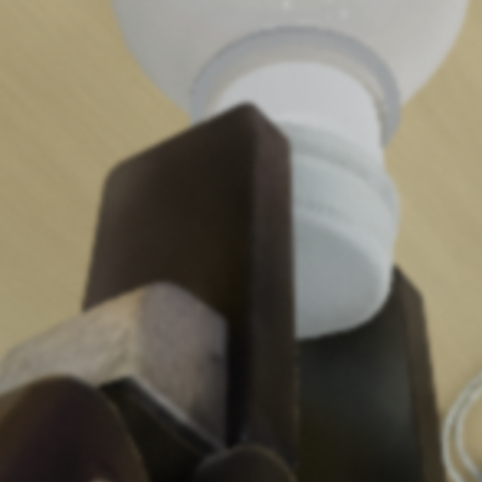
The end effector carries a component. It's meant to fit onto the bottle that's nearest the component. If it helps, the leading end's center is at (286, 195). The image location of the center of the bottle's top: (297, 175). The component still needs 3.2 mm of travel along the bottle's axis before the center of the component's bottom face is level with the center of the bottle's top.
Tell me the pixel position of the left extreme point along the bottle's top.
(210, 178)

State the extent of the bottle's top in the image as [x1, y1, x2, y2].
[210, 113, 383, 232]

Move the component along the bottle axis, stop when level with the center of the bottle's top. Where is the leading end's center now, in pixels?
(285, 175)

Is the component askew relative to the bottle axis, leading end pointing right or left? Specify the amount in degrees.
9 degrees right

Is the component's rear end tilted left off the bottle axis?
Yes

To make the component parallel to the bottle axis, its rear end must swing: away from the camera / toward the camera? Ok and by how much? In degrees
4 degrees toward

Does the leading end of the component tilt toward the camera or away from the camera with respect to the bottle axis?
Toward

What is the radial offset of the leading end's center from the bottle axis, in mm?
1.5
